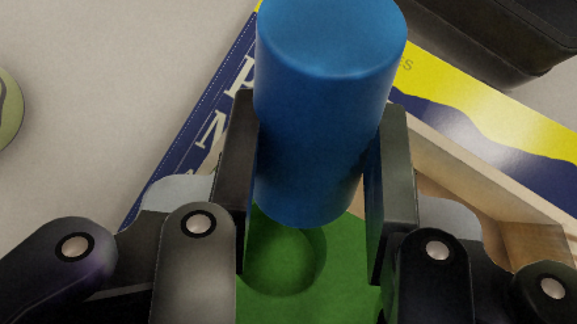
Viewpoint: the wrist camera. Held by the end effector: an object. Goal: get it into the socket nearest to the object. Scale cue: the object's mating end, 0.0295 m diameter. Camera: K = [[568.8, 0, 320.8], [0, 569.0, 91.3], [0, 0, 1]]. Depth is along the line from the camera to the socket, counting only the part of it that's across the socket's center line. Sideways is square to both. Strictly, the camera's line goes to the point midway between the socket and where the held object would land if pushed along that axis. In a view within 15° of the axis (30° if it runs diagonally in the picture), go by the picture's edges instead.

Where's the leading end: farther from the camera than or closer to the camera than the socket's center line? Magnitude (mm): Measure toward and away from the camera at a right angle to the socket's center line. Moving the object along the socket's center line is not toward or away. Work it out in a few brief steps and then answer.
Leading end at [303, 180], socket at [278, 245]
Gap along the axis ≈ 25.9 mm
Pushed straight in, it lands at [283, 221]
Its miss has a component of 23.6 px farther from the camera
Scale that way ≈ 3.08 px/mm
Offset = 23.6 / 3.08 = 7.7 mm
=> farther, 7.7 mm
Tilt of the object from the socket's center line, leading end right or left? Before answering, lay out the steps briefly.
Leading end at [303, 180]
50 mm back along its center line: [326, 52]
If it were straight, that would be at [360, 62]
The difference has a component of 35.3 px left
At about 4.91 px/mm, that's 35.3 / 4.91 = 7.2 mm
Its back end leans asin(7.2 / 50) = 8° that way, so its leading end points right
=> right
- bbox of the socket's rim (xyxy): [228, 199, 326, 296]
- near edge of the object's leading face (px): [280, 225]
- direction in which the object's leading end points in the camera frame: [-0.12, 0.64, 0.76]
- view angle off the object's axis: 32°
